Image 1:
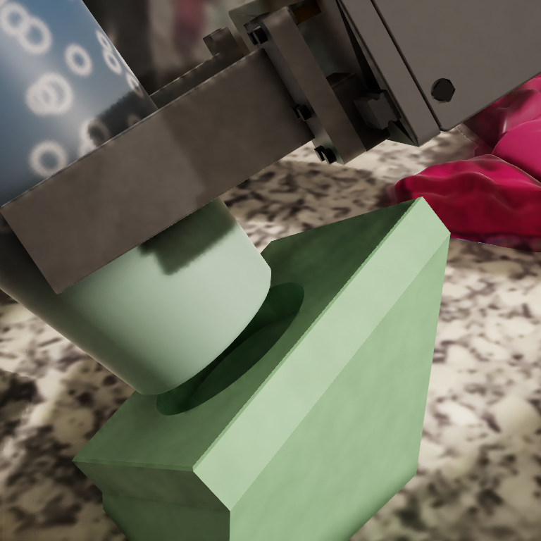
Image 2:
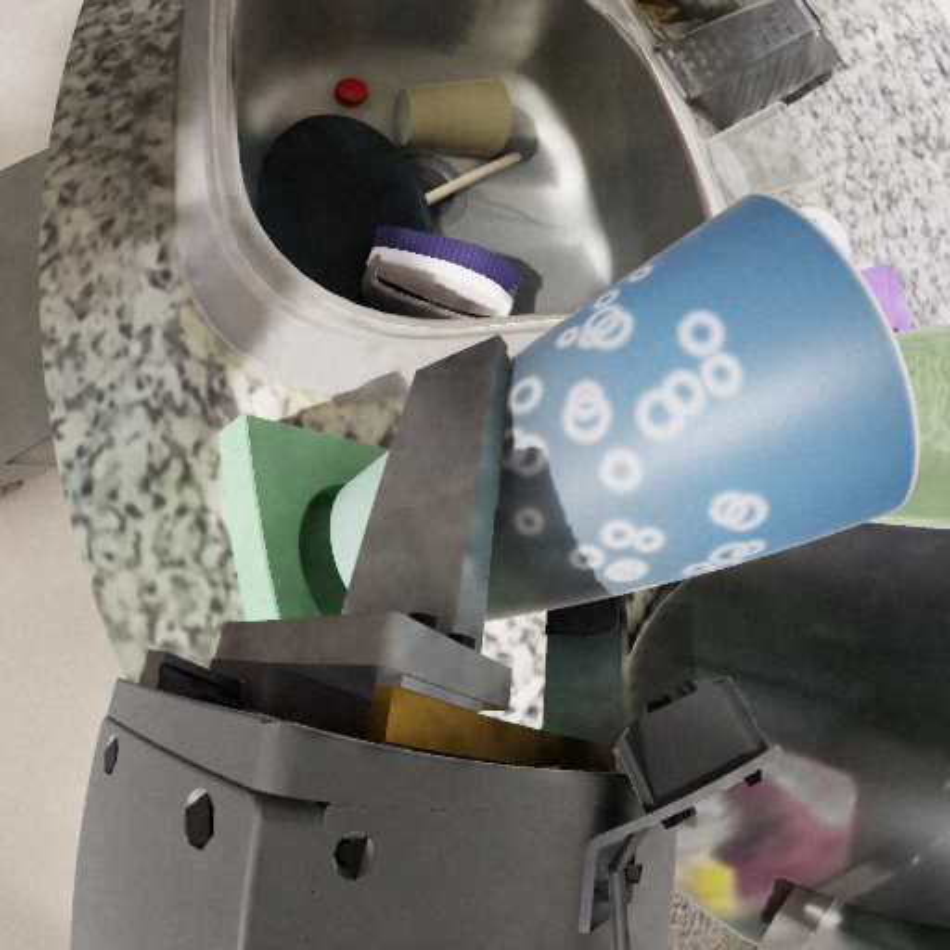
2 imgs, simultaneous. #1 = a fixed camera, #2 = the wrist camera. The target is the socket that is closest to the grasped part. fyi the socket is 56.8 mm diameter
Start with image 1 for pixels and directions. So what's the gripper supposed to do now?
Tilt the grasped part's tail end 2.6 deg right, pivoting on its leading end. Shift the grasped part 2.0 mm right and 2.8 mm to the near side. Then guide it straight in.
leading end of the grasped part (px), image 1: (207, 332)
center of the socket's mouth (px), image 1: (229, 346)
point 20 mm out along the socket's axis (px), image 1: (186, 297)
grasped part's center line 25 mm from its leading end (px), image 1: (150, 273)
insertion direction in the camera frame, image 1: [0.62, 0.74, 0.27]
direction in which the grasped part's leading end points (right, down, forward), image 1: [0.65, 0.71, 0.28]
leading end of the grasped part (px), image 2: (386, 556)
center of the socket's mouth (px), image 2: (365, 564)
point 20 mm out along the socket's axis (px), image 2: (411, 546)
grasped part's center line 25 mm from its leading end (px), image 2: (448, 529)
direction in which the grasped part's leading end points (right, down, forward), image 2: [-0.83, 0.41, 0.38]
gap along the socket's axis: 7.1 mm
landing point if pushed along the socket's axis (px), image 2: (371, 561)
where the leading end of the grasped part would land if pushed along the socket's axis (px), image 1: (222, 348)
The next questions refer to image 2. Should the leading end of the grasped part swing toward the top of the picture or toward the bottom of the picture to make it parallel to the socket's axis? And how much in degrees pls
up, 2.4 deg
